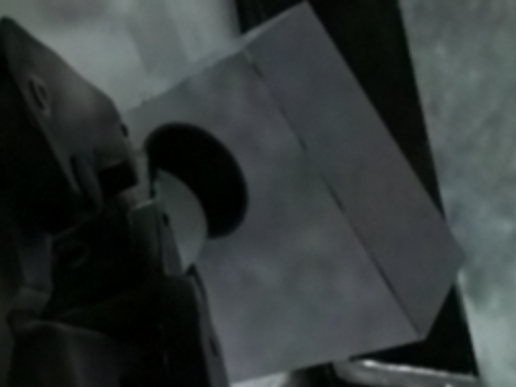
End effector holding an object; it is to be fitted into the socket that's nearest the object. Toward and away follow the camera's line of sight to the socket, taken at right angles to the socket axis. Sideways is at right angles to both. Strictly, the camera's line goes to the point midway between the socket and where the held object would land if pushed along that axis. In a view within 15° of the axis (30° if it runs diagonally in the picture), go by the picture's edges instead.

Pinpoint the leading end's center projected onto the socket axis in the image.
(183, 188)
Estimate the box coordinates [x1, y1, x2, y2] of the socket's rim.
[144, 127, 243, 233]
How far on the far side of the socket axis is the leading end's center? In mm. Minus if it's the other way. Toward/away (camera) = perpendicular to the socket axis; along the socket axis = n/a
11
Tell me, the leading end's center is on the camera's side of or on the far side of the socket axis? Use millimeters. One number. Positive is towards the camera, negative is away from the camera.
-11
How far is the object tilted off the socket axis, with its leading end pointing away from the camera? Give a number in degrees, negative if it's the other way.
2
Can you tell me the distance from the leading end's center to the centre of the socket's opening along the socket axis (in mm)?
3
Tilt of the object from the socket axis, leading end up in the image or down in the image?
Up
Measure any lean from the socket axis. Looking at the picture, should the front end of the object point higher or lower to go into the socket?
lower
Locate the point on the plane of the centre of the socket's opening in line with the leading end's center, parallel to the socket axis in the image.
(167, 206)
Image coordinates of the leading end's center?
(158, 214)
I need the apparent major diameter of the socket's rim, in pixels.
118
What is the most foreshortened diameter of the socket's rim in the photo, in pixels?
84
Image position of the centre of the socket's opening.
(192, 180)
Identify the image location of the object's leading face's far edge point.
(131, 240)
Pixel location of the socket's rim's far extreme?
(162, 208)
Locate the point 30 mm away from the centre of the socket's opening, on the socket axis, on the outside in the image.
(108, 257)
